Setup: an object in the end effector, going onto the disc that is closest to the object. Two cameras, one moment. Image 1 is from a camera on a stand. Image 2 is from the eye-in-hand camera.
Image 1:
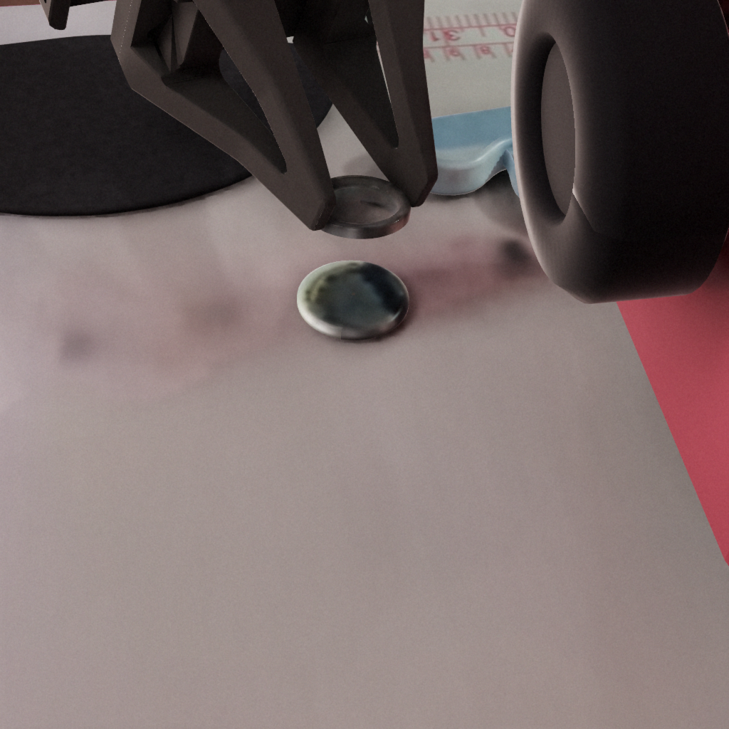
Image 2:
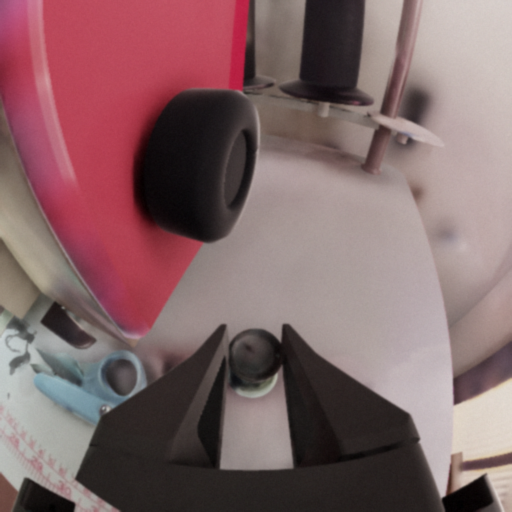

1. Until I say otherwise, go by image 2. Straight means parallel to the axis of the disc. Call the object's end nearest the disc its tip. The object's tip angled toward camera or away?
away
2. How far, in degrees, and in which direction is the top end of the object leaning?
3° to the left
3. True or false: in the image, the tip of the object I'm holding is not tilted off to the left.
True
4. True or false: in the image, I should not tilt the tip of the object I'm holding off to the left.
False
